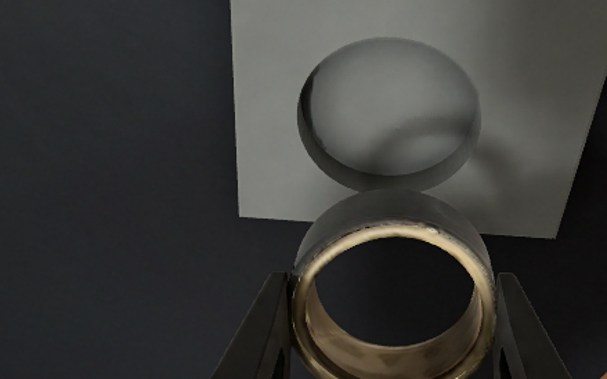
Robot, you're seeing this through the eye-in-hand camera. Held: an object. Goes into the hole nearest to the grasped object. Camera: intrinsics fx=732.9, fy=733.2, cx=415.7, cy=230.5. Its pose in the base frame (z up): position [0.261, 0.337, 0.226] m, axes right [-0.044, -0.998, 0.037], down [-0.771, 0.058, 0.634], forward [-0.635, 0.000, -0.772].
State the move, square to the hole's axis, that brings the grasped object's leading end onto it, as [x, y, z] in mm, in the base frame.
[17.5, -0.6, 0.0]
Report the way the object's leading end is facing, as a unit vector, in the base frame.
[-0.28, 0.00, -0.96]
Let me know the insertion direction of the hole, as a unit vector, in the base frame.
[0.00, 0.00, -1.00]
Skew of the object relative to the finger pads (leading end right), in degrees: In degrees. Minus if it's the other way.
0
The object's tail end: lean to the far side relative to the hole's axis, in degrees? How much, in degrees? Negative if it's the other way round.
-16
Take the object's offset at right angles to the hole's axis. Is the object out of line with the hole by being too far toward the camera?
No
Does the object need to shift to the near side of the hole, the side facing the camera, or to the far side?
near
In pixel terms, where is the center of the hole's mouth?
(389, 122)
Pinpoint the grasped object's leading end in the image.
(393, 280)
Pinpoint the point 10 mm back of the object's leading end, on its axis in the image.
(393, 301)
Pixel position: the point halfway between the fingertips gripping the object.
(392, 287)
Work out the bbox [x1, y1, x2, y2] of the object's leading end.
[295, 189, 491, 362]
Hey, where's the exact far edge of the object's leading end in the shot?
(395, 364)
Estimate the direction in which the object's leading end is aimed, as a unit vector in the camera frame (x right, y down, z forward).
[-0.02, -0.39, 0.92]
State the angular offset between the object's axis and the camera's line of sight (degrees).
27
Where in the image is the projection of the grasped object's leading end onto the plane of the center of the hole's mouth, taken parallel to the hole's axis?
(391, 178)
